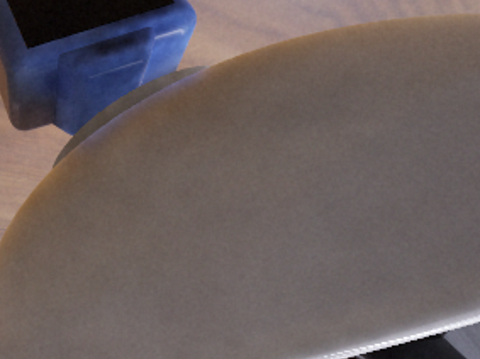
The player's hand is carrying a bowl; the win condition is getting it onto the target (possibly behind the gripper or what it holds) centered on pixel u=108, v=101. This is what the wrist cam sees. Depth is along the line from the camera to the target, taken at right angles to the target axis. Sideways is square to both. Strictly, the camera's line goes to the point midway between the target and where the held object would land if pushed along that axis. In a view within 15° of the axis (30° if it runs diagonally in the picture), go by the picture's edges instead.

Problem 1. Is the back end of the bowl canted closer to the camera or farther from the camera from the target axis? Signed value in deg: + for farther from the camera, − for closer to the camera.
7

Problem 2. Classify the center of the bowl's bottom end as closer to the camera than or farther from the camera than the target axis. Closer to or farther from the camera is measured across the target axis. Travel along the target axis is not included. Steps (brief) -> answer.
Leading end at (133,141), target at (108,101)
Gap along the axis ≈ 22.9 mm
Pushed straight on, it lands at (106,91)
Its miss has a component of 9.2 px closer to the camera
Scale that way ≈ 1.82 px/mm
Offset = 9.2 / 1.82 = 5.1 mm
=> Closer

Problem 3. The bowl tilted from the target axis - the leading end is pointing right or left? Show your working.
Leading end at (133,141)
50 mm back along its center line: (218,286)
If it were straight, that would be at (212,285)
The difference has a component of 6.0 px right
At about 4.41 px/mm, that's 6.0 / 4.41 = 1.4 mm
Its back end leans asin(1.4 / 50) = 2° that way, so its leading end points left
=> Left

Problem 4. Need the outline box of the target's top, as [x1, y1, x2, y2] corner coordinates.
[73, 54, 152, 139]

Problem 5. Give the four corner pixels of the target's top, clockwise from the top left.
(83,75), (152,54), (129,122), (73,139)
